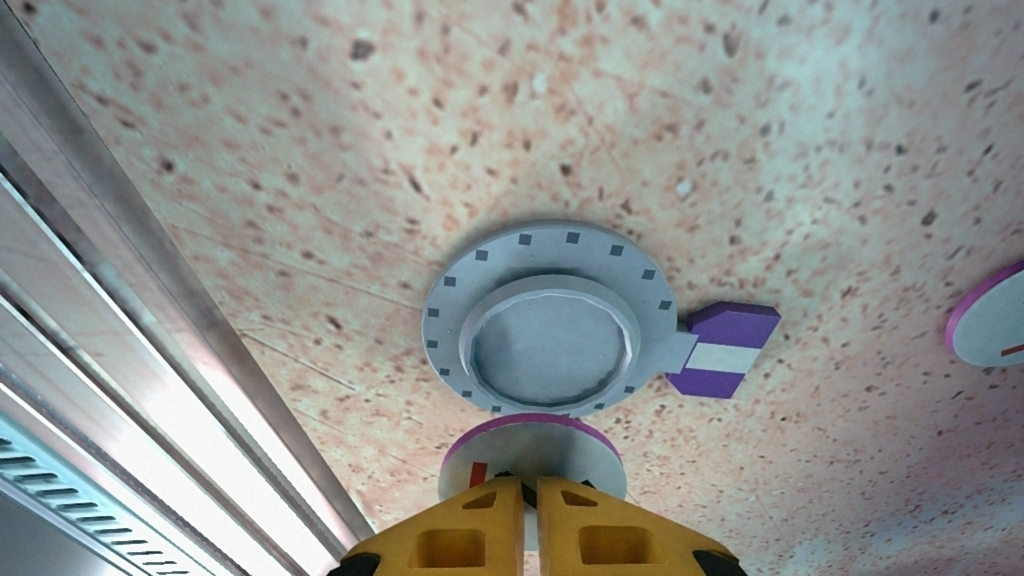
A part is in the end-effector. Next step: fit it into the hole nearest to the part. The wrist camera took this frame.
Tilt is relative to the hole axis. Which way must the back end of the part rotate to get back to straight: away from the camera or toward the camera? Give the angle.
Away from the camera, 7.9°
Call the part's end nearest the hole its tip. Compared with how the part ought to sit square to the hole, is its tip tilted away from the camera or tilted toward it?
Away from the camera
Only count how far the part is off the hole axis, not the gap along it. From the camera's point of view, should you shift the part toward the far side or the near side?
The near side
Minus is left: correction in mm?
6 mm
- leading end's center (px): (531, 480)
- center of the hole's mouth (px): (550, 359)
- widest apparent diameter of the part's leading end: 183 px
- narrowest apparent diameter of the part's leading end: 126 px
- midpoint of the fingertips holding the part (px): (526, 497)
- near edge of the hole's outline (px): (547, 295)
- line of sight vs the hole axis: 44.4°
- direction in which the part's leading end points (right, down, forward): [0.00, -0.45, 0.89]
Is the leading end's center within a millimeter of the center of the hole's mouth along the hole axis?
no
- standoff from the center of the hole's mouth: 31 mm
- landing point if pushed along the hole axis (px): (527, 376)
